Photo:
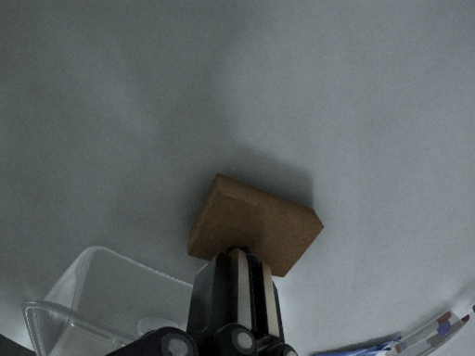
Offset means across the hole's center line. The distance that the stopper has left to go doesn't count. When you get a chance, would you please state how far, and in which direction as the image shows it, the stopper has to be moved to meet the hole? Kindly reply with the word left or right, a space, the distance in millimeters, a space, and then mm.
left 4.1 mm
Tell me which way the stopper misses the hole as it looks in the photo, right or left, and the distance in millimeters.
Right, 4.1 millimeters
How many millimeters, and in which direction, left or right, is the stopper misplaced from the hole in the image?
4.1 mm, right
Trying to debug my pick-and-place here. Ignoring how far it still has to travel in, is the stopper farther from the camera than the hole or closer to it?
Closer
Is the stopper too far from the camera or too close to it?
Too close to the camera, by 2.0 mm.
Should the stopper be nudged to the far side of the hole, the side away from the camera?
Yes
